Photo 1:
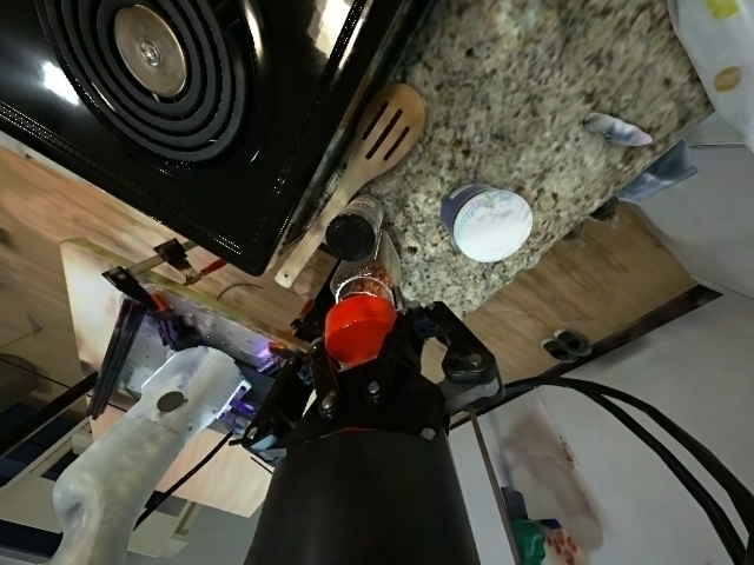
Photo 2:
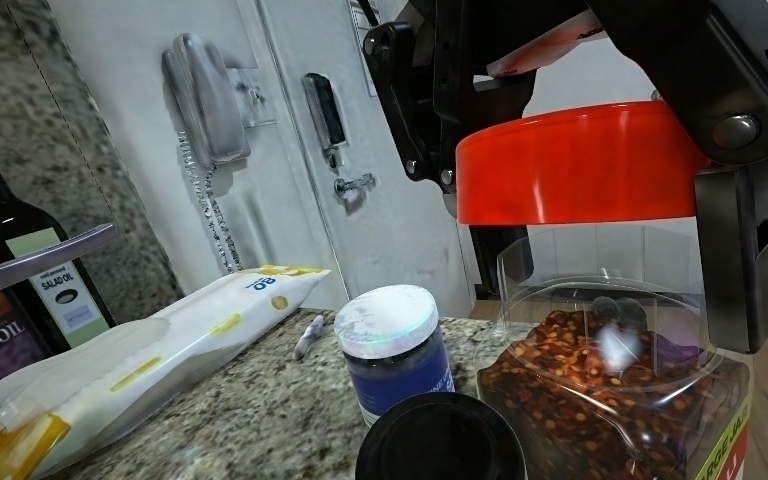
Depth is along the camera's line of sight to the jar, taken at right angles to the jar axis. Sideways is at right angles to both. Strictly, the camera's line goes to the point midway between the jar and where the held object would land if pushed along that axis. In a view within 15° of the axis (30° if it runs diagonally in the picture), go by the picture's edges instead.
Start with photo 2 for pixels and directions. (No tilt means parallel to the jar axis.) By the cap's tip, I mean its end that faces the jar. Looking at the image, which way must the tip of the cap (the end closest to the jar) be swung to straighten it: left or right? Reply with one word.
right
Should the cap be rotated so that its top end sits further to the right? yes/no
no
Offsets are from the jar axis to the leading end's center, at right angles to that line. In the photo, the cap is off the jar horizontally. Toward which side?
The left side
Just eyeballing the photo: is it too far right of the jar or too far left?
It's too far left.
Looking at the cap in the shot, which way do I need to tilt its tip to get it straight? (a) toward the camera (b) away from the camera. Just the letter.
b
